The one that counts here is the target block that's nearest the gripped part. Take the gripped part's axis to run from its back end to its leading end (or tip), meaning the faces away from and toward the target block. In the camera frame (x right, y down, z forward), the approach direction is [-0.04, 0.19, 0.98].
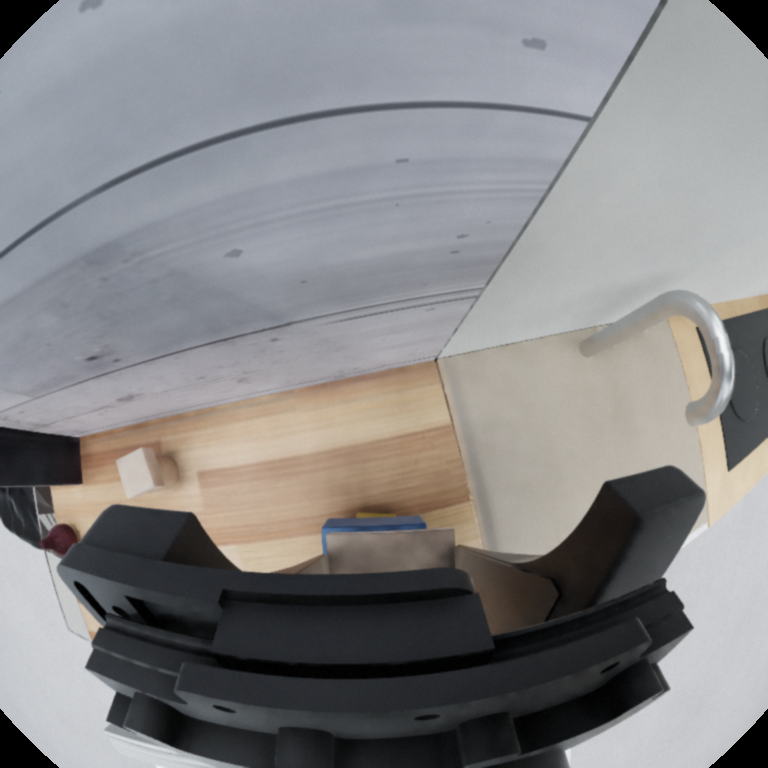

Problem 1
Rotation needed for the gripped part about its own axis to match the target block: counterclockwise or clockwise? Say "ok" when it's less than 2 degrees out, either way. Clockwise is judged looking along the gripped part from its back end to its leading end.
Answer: ok

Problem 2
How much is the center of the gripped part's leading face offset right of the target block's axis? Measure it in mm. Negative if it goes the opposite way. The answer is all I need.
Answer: 8

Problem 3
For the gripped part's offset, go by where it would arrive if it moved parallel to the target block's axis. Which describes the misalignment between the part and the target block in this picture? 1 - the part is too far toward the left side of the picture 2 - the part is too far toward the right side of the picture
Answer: 2

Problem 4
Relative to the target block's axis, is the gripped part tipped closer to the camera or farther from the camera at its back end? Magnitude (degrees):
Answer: 10 degrees closer

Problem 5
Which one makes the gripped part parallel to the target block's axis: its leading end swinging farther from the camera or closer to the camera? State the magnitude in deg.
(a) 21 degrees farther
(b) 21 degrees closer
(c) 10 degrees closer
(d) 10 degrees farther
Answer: c

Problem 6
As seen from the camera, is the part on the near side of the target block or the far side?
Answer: near

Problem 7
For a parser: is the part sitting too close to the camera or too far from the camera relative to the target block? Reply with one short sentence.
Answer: It is too close to the camera.

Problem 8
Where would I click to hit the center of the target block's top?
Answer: (375, 550)

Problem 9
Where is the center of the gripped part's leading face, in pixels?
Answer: (391, 558)

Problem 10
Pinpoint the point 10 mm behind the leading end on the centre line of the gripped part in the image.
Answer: (391, 561)

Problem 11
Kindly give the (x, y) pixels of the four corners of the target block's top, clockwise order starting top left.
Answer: (320, 526), (427, 523), (428, 570), (323, 574)

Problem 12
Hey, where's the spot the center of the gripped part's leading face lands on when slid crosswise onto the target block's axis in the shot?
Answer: (375, 561)

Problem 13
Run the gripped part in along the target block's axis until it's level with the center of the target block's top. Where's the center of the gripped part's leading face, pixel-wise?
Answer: (388, 547)

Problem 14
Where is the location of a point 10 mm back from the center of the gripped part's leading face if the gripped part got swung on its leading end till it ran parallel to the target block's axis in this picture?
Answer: (392, 564)
